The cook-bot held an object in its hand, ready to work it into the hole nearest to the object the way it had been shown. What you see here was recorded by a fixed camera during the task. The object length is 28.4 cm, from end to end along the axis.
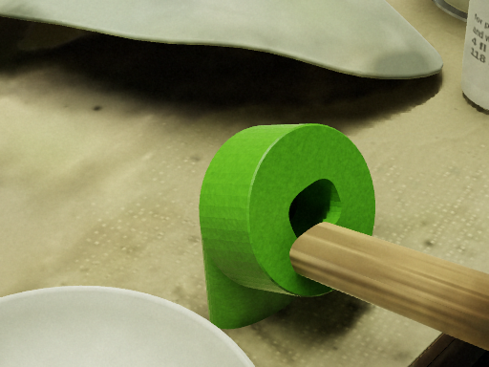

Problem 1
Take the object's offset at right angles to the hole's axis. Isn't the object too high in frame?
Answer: No
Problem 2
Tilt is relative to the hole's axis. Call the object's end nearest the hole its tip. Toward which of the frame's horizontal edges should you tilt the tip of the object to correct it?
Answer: Toward the bottom edge
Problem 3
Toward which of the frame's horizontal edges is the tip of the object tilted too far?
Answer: Toward the top edge
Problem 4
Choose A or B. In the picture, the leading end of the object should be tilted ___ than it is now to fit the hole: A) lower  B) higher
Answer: A
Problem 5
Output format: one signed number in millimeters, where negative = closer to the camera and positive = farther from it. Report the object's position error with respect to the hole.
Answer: -4
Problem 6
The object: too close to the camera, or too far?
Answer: Too close
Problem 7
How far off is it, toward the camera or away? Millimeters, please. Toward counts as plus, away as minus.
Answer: +4 mm
